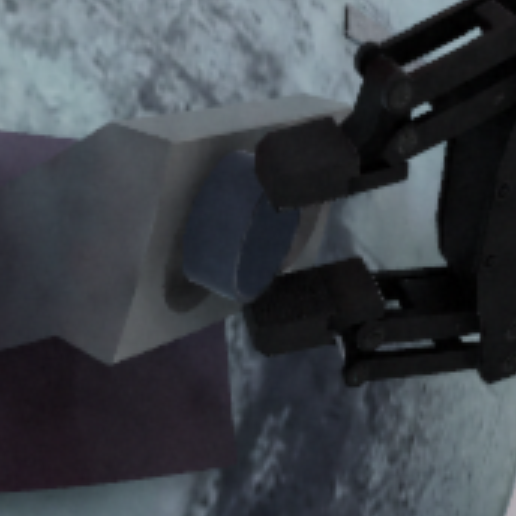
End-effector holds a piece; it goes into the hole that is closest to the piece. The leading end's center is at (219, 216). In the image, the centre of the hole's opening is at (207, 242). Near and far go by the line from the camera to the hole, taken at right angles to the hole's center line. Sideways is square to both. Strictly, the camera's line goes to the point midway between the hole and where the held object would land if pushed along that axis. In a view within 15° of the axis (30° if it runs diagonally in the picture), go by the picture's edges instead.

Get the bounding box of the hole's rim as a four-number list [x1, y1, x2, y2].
[163, 169, 245, 313]
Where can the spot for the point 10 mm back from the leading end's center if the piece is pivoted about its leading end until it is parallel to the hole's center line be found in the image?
(254, 230)
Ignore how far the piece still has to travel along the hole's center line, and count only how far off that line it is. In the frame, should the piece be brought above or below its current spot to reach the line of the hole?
Below
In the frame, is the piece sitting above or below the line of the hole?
Above
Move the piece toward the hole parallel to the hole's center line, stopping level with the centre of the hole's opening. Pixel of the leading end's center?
(218, 216)
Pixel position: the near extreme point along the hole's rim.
(176, 231)
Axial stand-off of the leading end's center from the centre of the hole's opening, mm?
0.3 mm
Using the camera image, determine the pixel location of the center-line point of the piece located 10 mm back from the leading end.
(254, 230)
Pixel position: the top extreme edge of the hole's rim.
(235, 170)
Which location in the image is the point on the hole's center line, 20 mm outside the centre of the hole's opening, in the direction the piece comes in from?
(277, 271)
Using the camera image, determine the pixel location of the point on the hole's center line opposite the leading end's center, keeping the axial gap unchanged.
(208, 243)
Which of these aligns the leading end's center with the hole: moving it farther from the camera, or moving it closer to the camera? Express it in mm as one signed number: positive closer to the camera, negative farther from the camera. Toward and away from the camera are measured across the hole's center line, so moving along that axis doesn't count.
+0.5
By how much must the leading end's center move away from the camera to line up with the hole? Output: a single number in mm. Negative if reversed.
-0.5
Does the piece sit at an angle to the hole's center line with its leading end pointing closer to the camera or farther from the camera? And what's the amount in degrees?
closer, 0.5°
